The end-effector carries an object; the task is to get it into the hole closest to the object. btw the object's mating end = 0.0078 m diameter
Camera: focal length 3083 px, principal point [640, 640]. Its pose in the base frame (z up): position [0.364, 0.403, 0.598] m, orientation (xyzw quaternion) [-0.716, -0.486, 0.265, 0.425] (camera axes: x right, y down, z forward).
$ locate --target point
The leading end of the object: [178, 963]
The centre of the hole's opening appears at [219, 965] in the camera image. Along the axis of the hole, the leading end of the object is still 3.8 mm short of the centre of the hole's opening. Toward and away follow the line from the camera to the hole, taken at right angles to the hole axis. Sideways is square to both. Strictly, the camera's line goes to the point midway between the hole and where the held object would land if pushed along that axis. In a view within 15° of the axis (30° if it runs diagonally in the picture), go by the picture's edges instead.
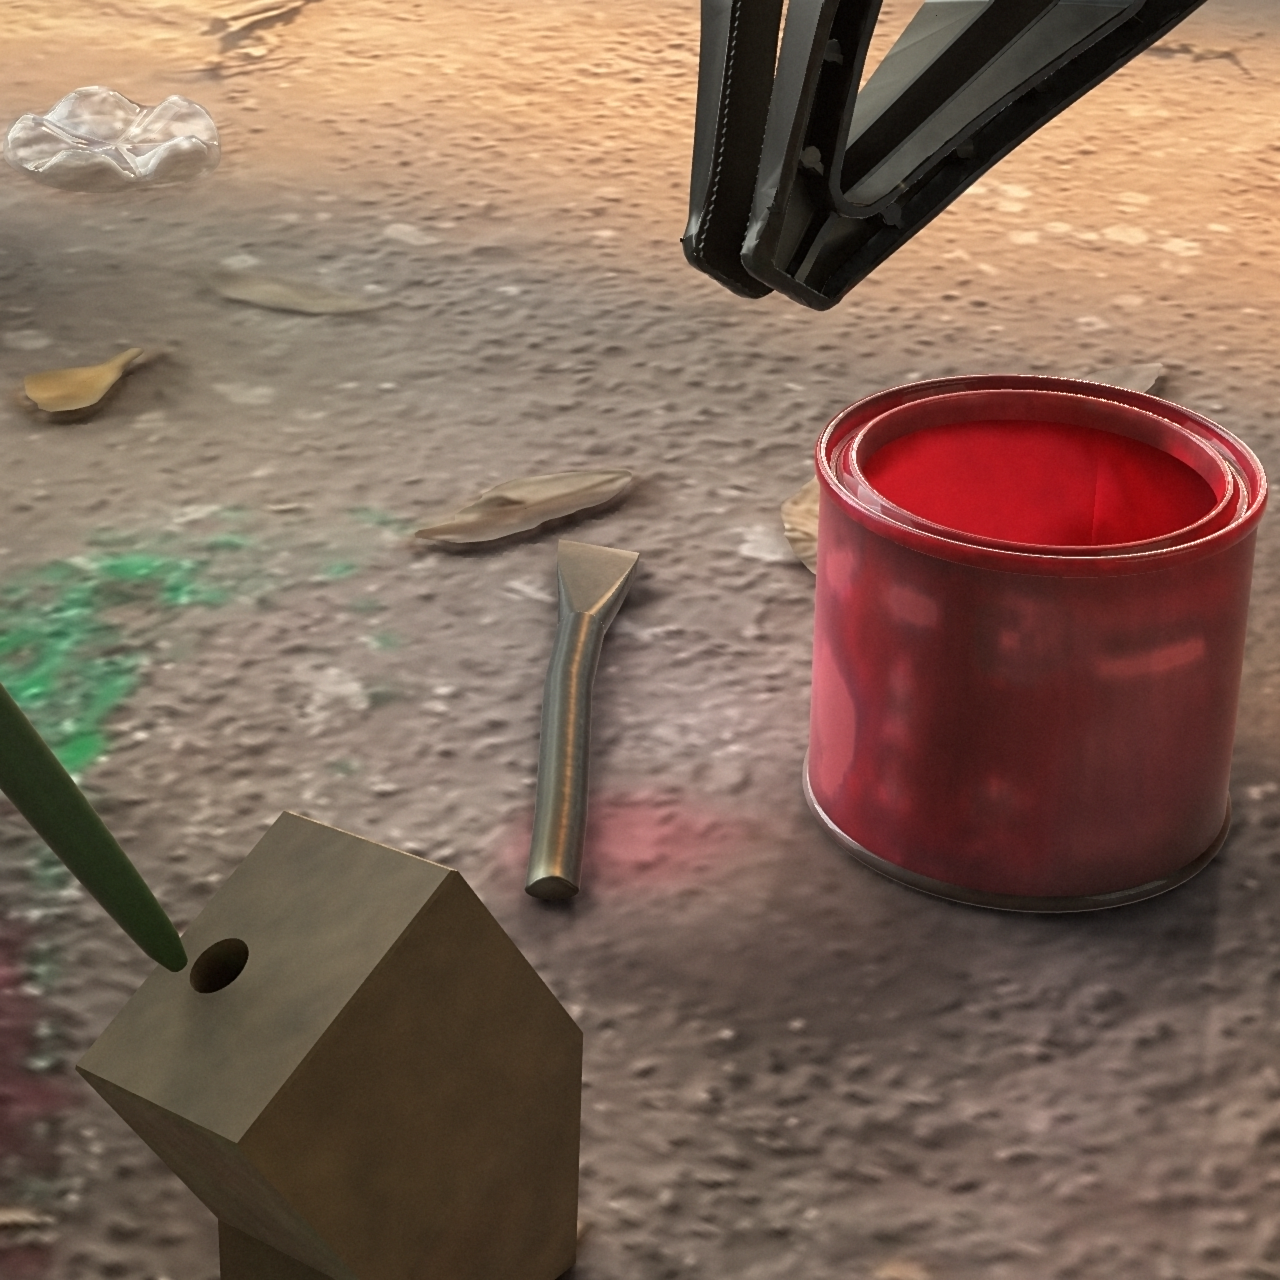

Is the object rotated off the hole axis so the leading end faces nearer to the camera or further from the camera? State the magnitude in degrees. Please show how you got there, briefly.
If it were straight, the object would be seen about 53° from end-on
It's seen about 47° from end-on
Its rear end leans 53 - 47 = 6° nearer to the camera, so its leading end points further from the camera
Answer: 6 degrees further
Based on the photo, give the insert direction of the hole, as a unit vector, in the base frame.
[0.00, 0.51, -0.86]
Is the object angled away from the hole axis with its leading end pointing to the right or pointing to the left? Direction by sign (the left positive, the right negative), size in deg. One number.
3
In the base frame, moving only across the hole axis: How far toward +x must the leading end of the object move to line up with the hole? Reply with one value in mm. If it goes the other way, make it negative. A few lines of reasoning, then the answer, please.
Move to the right ≈ 4.0 mm, along [-0.16, 0.85, 0.50]
Move further from the camera ≈ -1.7 mm, along [-0.99, -0.14, -0.08]
x: 4.0 × -0.16 + -1.7 × -0.99 = 1.0 mm
Answer: 1.0
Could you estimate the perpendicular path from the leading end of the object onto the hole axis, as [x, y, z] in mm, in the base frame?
[1.0, 3.7, 2.2]
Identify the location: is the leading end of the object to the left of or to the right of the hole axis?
left
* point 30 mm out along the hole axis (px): [101, 831]
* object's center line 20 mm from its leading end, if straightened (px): [99, 875]
